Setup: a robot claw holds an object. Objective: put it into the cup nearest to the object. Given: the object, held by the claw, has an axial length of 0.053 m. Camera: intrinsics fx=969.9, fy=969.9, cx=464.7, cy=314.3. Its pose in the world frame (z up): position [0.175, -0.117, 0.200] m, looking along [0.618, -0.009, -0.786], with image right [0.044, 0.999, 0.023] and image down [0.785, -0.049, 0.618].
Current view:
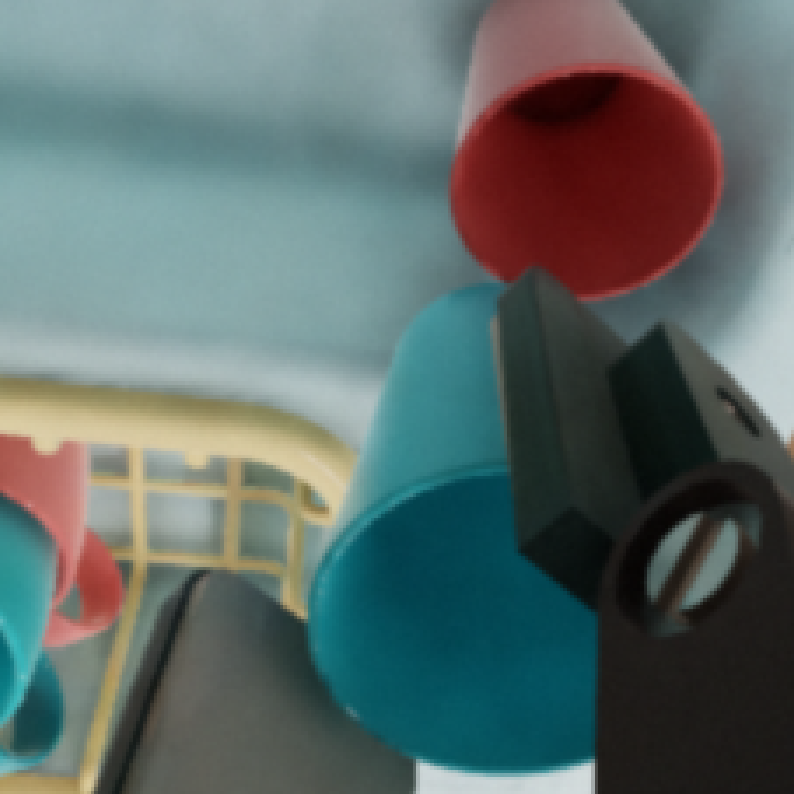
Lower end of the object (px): (495, 376)
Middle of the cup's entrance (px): (585, 193)
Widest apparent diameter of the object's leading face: 207 px
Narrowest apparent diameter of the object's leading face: 180 px
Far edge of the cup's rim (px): (596, 294)
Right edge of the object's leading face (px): (598, 361)
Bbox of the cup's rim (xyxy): [457, 73, 715, 295]
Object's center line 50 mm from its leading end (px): (510, 611)
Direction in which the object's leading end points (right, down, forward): [0.00, -0.43, 0.90]
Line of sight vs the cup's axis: 32 degrees
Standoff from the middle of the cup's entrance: 18.2 mm
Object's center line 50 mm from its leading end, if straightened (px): (516, 679)

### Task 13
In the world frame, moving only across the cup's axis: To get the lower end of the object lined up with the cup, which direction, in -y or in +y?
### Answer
+y

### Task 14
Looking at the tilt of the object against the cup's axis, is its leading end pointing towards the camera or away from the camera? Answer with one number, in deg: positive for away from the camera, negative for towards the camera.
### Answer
12

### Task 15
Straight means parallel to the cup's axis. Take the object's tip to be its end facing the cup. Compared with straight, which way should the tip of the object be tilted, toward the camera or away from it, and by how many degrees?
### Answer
Toward the camera, 12°

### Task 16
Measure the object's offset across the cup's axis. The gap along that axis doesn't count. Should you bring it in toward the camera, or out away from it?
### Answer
In toward the camera

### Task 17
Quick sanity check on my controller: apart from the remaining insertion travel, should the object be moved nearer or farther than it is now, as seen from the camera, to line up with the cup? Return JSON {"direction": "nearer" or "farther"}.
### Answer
{"direction": "nearer"}

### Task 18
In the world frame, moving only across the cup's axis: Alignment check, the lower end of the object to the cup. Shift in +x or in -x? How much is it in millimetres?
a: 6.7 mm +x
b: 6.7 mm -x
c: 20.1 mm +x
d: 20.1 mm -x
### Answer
d

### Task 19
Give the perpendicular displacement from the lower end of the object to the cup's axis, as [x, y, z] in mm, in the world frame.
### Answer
[-20.1, 15.3, 0.0]

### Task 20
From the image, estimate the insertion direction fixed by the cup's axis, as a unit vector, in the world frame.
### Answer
[0.00, 0.00, -1.00]
